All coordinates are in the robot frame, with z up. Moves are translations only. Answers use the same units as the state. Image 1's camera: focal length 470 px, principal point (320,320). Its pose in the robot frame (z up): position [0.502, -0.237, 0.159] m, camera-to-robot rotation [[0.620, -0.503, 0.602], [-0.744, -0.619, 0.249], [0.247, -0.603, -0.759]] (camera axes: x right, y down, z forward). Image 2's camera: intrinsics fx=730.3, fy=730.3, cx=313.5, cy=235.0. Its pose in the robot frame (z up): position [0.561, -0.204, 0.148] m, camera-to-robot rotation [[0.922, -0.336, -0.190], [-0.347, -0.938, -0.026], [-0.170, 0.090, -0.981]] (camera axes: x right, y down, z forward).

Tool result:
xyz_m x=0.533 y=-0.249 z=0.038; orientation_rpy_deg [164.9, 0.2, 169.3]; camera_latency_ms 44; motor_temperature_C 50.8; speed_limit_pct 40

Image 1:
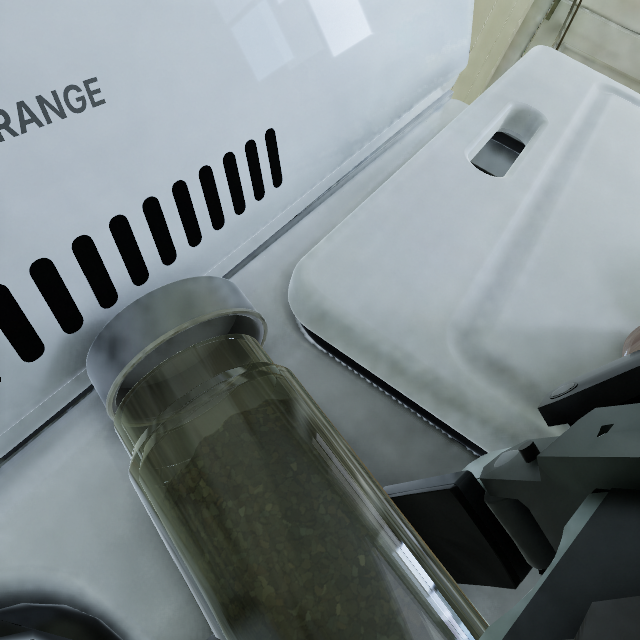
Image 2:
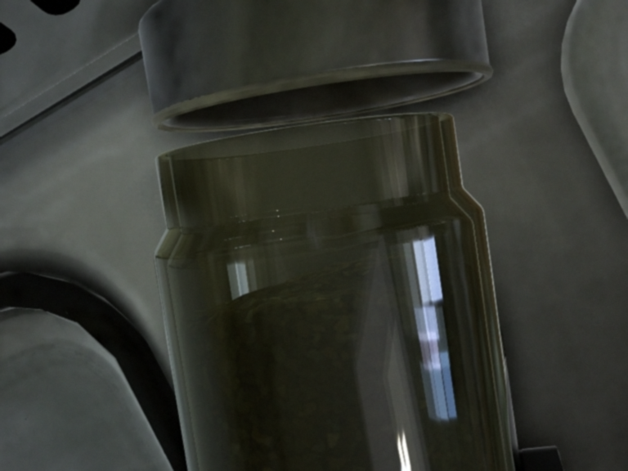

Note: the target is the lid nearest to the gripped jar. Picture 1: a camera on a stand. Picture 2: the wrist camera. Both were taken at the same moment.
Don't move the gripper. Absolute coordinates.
x=0.533 y=-0.249 z=0.038

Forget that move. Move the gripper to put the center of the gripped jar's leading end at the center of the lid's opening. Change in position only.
x=0.004 y=0.003 z=0.000

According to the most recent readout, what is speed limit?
40%
